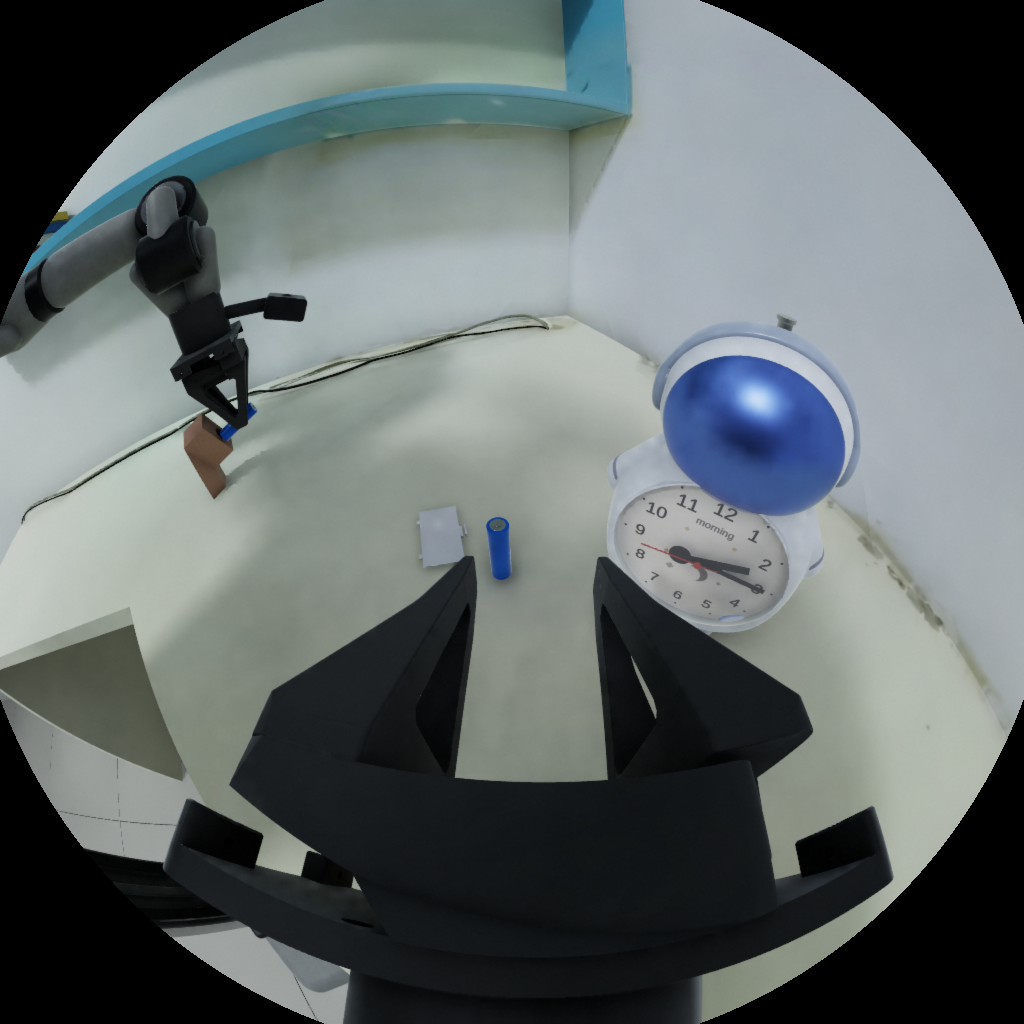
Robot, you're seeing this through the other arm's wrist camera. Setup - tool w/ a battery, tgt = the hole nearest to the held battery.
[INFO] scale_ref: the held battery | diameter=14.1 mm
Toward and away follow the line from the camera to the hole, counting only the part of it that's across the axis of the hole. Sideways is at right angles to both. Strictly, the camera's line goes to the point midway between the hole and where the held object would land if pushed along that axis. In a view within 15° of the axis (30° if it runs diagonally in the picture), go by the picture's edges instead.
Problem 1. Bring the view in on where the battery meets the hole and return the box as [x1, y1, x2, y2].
[180, 390, 280, 490]
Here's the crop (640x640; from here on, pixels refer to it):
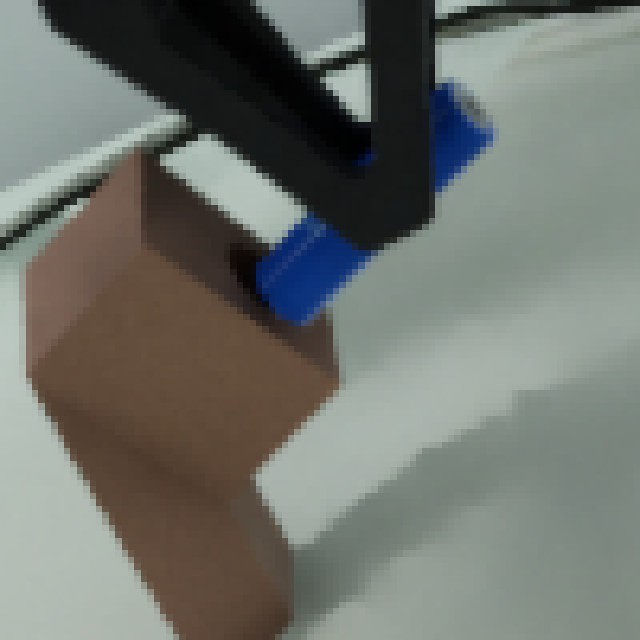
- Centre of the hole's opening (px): [256, 277]
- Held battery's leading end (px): [279, 297]
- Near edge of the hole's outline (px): [244, 289]
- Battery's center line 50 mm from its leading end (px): [475, 105]
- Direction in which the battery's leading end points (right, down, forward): [-0.79, 0.60, -0.09]
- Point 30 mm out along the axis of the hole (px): [371, 164]
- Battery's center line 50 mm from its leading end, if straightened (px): [476, 107]
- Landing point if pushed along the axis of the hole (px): [273, 303]

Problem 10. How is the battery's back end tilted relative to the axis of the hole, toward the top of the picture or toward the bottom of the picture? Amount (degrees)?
Up, 1°

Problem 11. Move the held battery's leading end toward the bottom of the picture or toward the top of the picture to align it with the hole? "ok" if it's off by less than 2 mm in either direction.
Up
